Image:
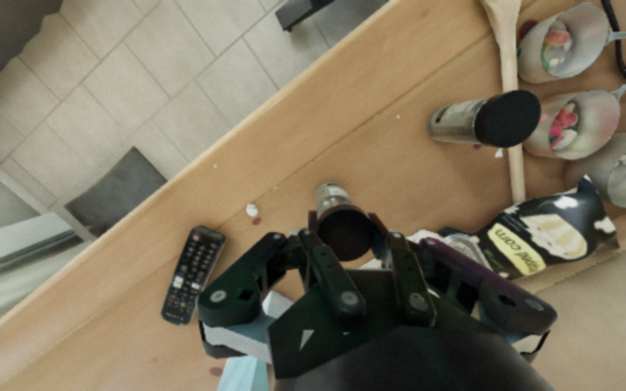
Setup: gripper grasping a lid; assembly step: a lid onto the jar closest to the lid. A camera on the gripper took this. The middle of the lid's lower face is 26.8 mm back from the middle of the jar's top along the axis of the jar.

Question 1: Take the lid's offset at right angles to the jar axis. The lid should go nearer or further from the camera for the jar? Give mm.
Further, 6 mm.

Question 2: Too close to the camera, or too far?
Too close.
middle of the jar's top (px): (338,222)
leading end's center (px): (343,230)
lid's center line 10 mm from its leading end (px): (345,236)
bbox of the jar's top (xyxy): [318, 204, 357, 240]
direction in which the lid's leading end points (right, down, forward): [-0.01, -0.31, 0.95]
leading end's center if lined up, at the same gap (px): (342,237)
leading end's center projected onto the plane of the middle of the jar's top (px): (339,216)
